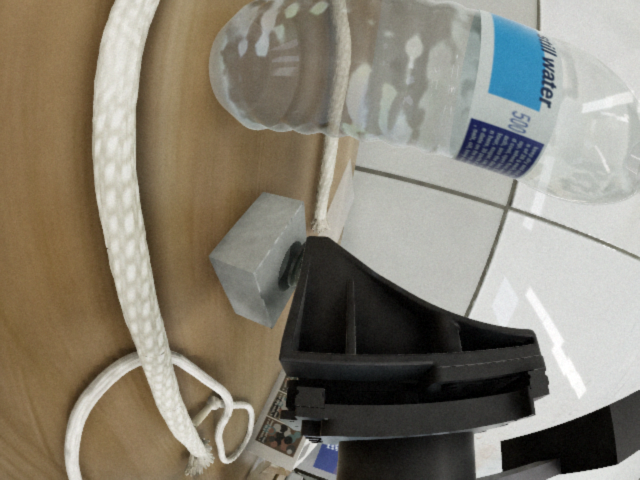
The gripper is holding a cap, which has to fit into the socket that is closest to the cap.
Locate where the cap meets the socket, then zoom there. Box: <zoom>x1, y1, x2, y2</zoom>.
<zoom>230, 180, 360, 310</zoom>
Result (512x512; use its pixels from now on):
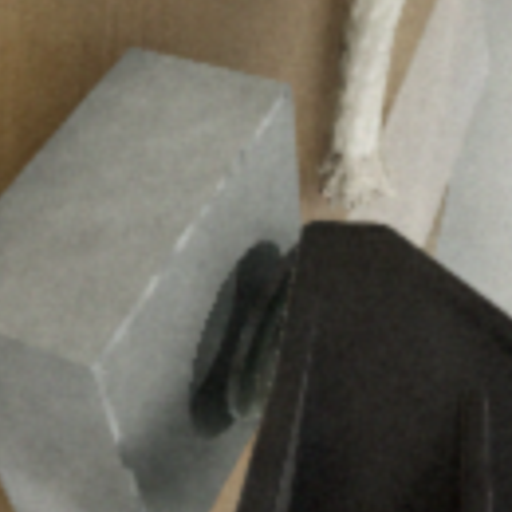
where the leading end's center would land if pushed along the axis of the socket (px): [245, 310]
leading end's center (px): [281, 321]
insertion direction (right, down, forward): [-0.93, -0.26, 0.27]
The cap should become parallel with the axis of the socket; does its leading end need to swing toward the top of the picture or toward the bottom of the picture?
down
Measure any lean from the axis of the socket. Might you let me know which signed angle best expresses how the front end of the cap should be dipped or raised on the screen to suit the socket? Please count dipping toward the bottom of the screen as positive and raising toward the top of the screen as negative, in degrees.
+7°
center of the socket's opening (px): [239, 340]
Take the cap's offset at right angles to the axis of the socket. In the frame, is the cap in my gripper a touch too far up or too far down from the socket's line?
up
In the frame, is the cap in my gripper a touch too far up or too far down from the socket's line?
up
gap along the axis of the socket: 5.9 mm
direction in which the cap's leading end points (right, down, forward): [-0.89, -0.38, 0.26]
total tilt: 7 degrees
